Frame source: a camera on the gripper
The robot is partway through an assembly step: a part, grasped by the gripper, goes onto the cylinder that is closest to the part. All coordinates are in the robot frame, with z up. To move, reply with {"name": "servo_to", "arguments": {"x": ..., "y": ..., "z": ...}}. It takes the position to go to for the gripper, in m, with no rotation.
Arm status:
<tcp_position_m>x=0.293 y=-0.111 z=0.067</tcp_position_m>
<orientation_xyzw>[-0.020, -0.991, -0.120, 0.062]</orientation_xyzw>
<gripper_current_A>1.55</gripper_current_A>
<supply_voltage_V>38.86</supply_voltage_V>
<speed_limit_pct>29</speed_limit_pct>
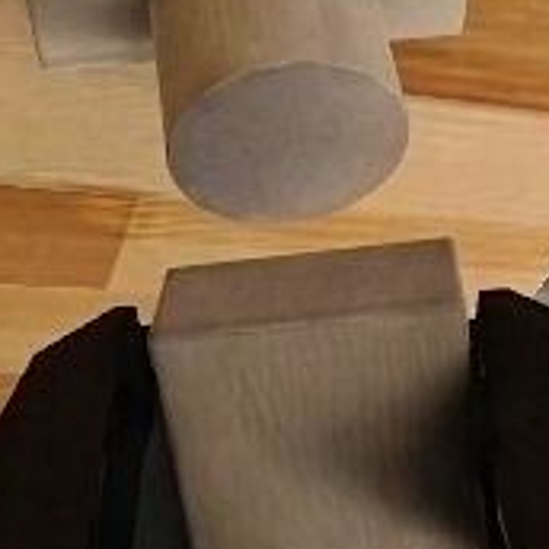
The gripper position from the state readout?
x=0.293 y=-0.111 z=0.067

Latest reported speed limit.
29%
